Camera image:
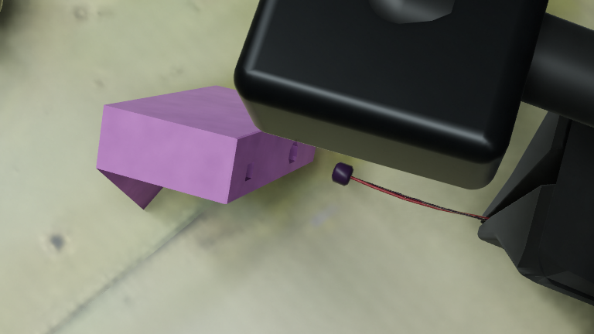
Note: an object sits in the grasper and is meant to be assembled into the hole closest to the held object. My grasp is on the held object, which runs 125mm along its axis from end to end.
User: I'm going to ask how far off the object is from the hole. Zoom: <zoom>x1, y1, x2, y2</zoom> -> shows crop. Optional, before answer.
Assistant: <zoom>240, 120, 410, 290</zoom>
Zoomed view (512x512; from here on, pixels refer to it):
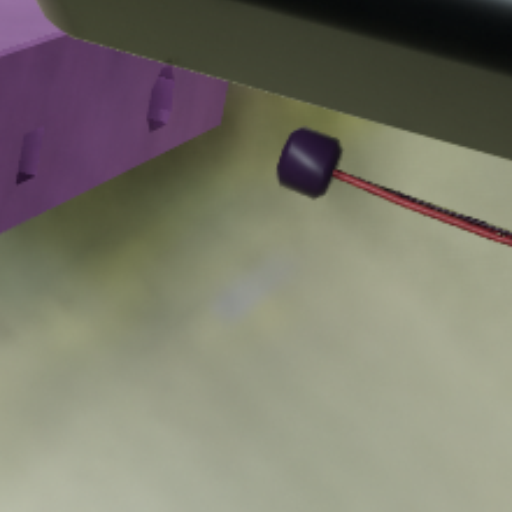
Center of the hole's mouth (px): (162, 97)
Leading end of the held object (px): (283, 154)
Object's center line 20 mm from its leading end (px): (477, 225)
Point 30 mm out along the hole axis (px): (450, 170)
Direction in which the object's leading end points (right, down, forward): [-0.93, -0.34, 0.13]
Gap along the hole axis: 13.9 mm
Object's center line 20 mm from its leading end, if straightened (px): (480, 204)
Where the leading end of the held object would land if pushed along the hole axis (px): (151, 120)
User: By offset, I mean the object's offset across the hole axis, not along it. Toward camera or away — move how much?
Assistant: 1.4 mm away from the camera.
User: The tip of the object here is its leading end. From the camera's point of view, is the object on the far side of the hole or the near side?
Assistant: The near side
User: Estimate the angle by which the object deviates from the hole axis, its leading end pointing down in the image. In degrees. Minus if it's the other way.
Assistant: -6
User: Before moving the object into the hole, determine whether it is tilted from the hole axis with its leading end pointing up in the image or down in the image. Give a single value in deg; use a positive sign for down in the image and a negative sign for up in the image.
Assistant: -6
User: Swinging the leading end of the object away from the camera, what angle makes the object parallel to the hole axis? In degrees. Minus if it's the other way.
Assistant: 9
